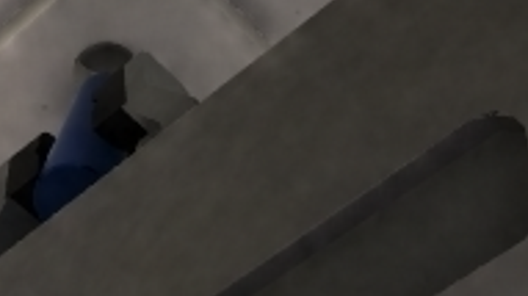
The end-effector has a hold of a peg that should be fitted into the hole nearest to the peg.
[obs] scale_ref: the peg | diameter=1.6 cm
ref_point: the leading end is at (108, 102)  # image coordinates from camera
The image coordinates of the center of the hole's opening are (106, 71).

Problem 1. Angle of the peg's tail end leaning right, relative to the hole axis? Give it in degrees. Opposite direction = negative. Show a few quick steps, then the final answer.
Leading end at (108, 102)
30 mm back along its center line: (89, 157)
If it were straight, that would be at (112, 179)
The difference has a component of 21.9 px left
At about 4.73 px/mm, that's 21.9 / 4.73 = 4.6 mm
Its tail end leans asin(4.6 / 30) = 9° that way, so its leading end points right
Answer: -9
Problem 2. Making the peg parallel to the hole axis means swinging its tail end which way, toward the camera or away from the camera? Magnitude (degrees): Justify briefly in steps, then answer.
Leading end at (108, 102)
30 mm back along its center line: (89, 157)
If it were straight, that would be at (112, 179)
The difference has a component of 20.9 px toward the camera
At about 3.88 px/mm, that's 20.9 / 3.88 = 5.4 mm
Its tail end leans asin(5.4 / 30) = 10° that way, so its leading end points away from the camera
Answer: Away, 10°
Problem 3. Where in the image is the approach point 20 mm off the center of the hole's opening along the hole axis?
(108, 115)
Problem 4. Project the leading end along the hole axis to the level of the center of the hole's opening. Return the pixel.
(107, 77)
